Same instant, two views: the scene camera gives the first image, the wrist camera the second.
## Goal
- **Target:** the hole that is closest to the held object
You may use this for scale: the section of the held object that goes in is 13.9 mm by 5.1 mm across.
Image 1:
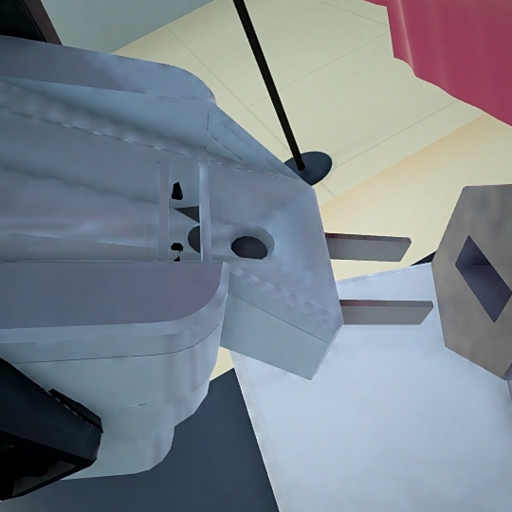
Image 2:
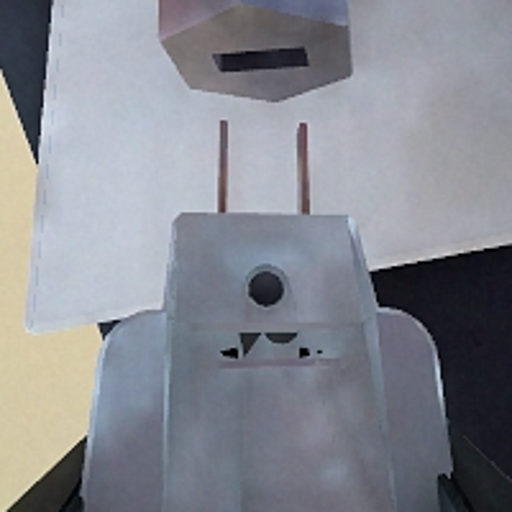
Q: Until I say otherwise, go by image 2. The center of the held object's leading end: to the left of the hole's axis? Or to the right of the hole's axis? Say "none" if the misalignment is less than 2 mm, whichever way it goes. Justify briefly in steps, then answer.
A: Leading end at (263, 127), hole at (261, 60)
Gap along the axis ≈ 11.8 mm
Pushed straight in, it lands at (262, 61)
Its miss has a component of 1.1 px to the right
Scale that way ≈ 6.04 px/mm
Offset = 1.1 / 6.04 = 0.2 mm
Answer: none

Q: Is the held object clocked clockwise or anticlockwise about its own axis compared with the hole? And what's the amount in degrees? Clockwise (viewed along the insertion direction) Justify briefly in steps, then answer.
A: Across its leading end, its midline runs from (219, 126) to (305, 128)
Matched to the hole, that would run from (220, 130) to (305, 124)
So it's rolled about 13° clockwise
Answer: Clockwise, 13 degrees

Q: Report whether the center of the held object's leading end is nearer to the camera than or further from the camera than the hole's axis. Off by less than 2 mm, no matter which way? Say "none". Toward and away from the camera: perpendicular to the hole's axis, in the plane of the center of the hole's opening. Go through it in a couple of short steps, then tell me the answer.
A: Image 2: leading end at (263, 127), hole at (261, 60)
Image 1: leading end at (415, 280), hole at (481, 277)
Let g be the gap along the axis, d the offset away from image 2's camera, and s the offset to the right in image 2
s ≈ 0.2 mm
In image 2 it looks 10.6 mm out along the axis: 0.88 g + 0.47 d = 10.6
In image 1 it looks 0.5 mm across the axis (down is positive): 0.66 d + 0.75 s = 0.5
Solving: g = 11.8 mm, d = 0.5 mm
Answer: none

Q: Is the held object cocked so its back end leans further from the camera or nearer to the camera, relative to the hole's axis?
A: Nearer

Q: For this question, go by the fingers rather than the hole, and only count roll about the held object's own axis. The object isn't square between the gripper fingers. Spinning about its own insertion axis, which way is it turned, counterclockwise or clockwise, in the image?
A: clockwise

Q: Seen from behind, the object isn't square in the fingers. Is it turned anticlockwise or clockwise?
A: clockwise
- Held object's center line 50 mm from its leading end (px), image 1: (67, 269)
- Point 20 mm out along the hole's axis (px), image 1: (367, 276)
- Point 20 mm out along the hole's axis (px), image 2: (262, 175)
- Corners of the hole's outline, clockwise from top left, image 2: (210, 54), (305, 46), (309, 66), (220, 72)
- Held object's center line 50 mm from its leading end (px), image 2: (264, 458)
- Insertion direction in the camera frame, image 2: [-0.03, -0.96, 0.27]
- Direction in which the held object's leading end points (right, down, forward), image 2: [-0.02, -0.95, 0.30]
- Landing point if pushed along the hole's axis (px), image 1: (479, 280)

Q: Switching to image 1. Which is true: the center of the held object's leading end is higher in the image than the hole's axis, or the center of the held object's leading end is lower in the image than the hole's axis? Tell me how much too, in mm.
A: Lower, 0.5 mm
